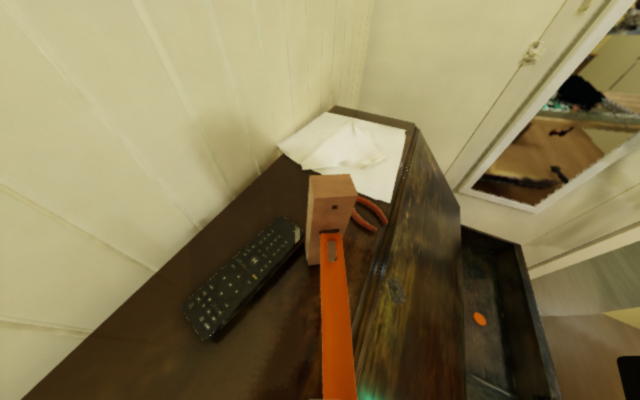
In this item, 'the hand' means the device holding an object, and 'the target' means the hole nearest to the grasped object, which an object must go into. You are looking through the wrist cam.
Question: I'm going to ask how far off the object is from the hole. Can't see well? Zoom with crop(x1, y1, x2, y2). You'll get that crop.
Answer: crop(260, 200, 390, 330)
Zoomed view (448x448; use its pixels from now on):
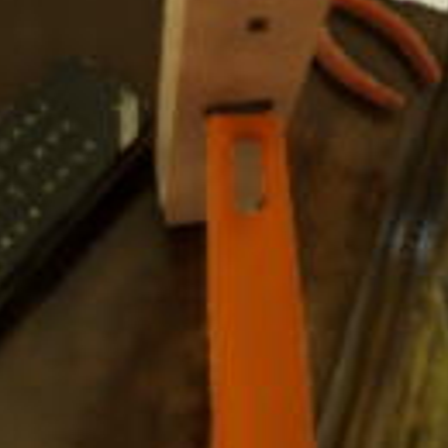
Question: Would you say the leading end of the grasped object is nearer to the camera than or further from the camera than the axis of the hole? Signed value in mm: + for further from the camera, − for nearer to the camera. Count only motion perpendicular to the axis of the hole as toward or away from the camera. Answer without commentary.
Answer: -9.1
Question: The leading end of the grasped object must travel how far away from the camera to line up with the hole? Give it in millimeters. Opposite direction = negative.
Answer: 9.1
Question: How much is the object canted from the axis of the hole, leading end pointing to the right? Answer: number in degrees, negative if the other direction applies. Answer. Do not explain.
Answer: 8
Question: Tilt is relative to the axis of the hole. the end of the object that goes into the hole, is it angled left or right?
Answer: right
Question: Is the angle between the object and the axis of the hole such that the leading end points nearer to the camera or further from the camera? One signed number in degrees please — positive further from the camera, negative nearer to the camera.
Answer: 7
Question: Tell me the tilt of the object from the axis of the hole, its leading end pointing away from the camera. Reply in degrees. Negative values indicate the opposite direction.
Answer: 7
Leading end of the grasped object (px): [243, 117]
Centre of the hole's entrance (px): [238, 108]
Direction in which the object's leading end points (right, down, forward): [-0.01, -0.69, 0.73]
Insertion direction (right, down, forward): [-0.16, -0.74, 0.65]
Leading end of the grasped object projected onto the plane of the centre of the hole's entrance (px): [238, 93]
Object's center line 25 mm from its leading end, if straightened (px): [262, 196]
